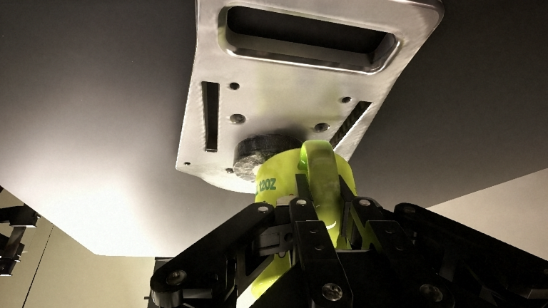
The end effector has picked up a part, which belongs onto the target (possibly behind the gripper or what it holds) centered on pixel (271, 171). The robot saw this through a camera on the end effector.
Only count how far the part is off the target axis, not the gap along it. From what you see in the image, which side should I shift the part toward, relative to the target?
The left
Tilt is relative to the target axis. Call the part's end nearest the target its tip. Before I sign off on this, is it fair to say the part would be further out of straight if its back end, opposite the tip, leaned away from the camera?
No
